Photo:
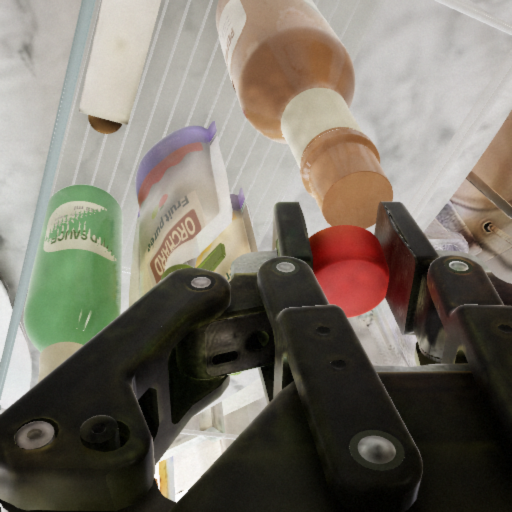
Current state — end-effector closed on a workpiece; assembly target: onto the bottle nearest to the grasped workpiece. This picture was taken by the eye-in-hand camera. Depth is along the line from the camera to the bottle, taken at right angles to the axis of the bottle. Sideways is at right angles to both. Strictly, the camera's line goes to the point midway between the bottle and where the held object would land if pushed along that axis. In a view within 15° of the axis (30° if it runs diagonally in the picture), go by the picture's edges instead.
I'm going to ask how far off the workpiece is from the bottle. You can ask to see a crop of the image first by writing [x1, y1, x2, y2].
[190, 120, 460, 390]
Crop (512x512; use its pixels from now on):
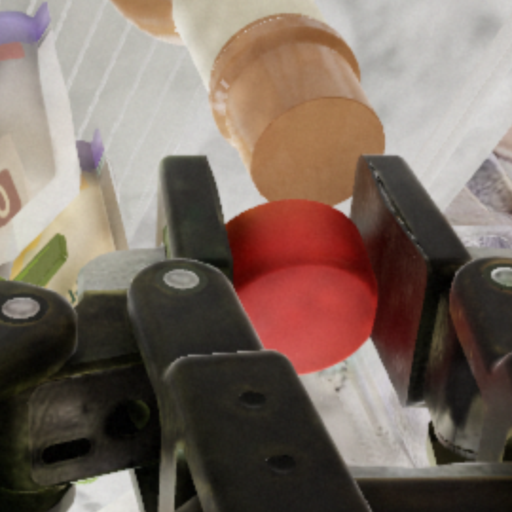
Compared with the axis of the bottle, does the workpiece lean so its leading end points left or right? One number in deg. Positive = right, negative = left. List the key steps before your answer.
Leading end at (282, 262)
10 mm back along its center line: (291, 310)
If it were straight, that would be at (299, 307)
The difference has a component of 9.5 px left
At about 7.02 px/mm, that's 9.5 / 7.02 = 1.4 mm
Its rear end leans asin(1.4 / 10) = 8° that way, so its leading end points right
Answer: 8
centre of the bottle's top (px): (317, 157)
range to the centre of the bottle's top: 18.4 cm
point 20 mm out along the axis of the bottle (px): (355, 234)
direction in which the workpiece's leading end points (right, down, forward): [-0.03, -0.69, 0.72]
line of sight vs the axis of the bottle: 39°
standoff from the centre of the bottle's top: 18.9 mm
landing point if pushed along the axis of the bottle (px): (253, 188)
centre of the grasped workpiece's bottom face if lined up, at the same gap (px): (353, 229)
